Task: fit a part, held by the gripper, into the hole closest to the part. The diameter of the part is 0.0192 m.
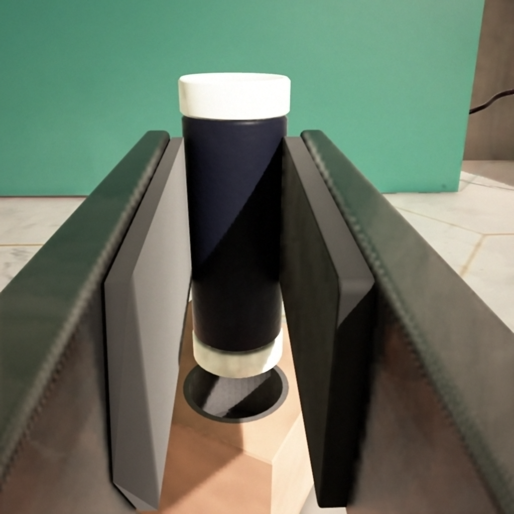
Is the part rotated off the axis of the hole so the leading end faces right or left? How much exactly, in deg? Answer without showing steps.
right, 0.3°

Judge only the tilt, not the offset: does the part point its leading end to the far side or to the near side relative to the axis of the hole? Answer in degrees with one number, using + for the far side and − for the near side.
-1.3

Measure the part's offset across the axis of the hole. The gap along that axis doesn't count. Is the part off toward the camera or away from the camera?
away from the camera
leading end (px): [237, 351]
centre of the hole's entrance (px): [236, 384]
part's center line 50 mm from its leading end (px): [234, 118]
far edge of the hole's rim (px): [236, 356]

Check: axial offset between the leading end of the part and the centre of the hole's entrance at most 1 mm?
no
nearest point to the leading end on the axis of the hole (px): [235, 357]
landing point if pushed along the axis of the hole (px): [238, 378]
